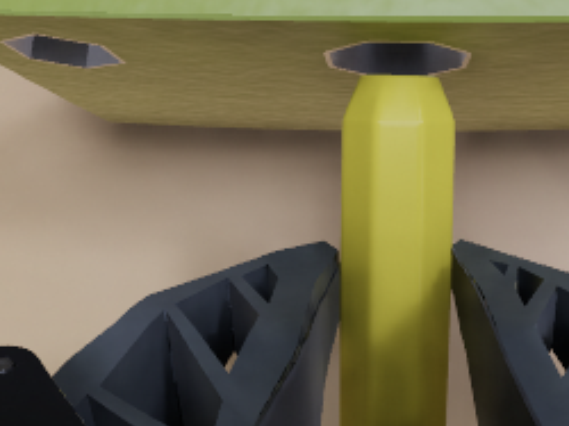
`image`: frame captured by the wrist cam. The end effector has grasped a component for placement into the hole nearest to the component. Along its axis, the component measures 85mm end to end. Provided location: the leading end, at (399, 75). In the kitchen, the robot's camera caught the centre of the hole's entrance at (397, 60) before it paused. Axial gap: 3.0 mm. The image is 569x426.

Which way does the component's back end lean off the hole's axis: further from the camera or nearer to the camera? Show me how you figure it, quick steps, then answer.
If it were straight, the component would be seen about 77° from end-on
It's seen about 89° from end-on
Its back end leans 89 - 77 = 12° further from the camera, so its leading end points nearer to the camera
Answer: further

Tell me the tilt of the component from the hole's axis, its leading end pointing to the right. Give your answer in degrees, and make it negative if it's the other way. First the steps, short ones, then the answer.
Leading end at (399, 75)
50 mm back along its center line: (393, 376)
If it were straight, that would be at (398, 394)
The difference has a component of 5.1 px to the left
At about 6.41 px/mm, that's 5.1 / 6.41 = 0.8 mm
Its back end leans asin(0.8 / 50) = 1° that way, so its leading end points to the right
Answer: 1

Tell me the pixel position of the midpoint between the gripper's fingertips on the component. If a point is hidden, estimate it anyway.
(395, 267)

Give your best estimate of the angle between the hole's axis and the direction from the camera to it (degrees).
76 deg

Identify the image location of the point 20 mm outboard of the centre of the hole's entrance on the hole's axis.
(397, 183)

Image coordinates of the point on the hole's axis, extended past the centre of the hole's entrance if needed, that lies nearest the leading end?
(397, 78)

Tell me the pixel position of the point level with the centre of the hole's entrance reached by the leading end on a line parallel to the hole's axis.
(399, 57)
